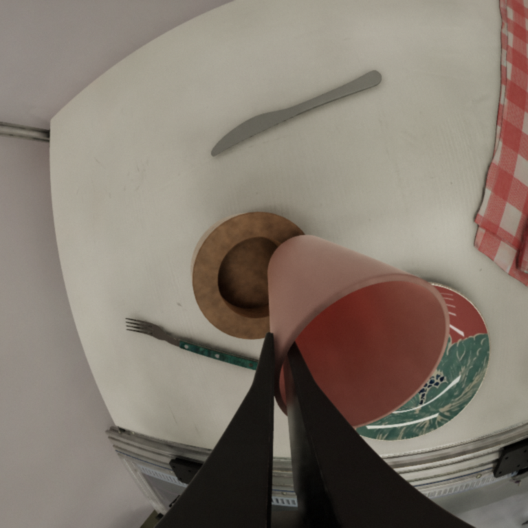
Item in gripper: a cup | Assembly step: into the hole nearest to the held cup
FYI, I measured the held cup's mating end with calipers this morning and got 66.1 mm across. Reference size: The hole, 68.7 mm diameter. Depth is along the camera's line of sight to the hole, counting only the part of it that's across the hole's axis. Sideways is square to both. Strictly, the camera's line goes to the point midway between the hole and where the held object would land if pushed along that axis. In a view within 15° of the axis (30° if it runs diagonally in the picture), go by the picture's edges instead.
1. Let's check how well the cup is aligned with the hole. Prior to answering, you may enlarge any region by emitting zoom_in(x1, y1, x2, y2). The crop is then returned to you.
zoom_in(160, 90, 480, 410)
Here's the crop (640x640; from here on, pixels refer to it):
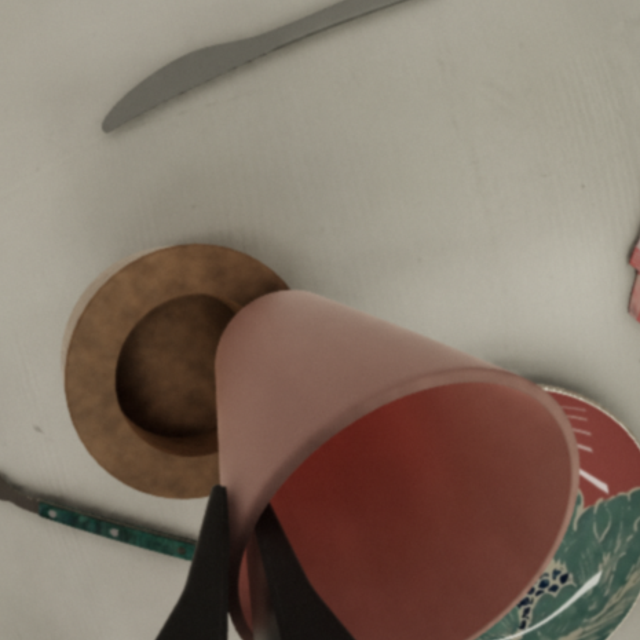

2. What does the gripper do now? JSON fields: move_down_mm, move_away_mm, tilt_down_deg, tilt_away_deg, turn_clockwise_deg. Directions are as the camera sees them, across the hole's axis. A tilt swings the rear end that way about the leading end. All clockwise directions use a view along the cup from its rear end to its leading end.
{"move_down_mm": 23.6, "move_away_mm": -28.1, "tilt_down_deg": -13, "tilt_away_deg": 5, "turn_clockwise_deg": 0}

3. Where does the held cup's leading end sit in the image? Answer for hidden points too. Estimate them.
(286, 360)

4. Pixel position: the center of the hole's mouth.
(198, 377)

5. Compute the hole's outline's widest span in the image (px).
166 px

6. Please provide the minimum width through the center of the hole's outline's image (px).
155 px

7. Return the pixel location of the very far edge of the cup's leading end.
(341, 392)

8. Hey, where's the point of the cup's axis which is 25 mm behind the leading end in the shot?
(303, 382)

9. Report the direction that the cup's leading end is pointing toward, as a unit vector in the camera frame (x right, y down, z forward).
[-0.11, -0.32, 0.94]

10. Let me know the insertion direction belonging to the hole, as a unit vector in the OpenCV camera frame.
[-0.30, -0.16, 0.94]

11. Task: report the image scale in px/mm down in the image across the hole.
2.4

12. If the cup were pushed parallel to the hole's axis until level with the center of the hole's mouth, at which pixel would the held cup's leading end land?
(279, 357)

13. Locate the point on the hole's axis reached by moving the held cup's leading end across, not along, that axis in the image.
(203, 381)
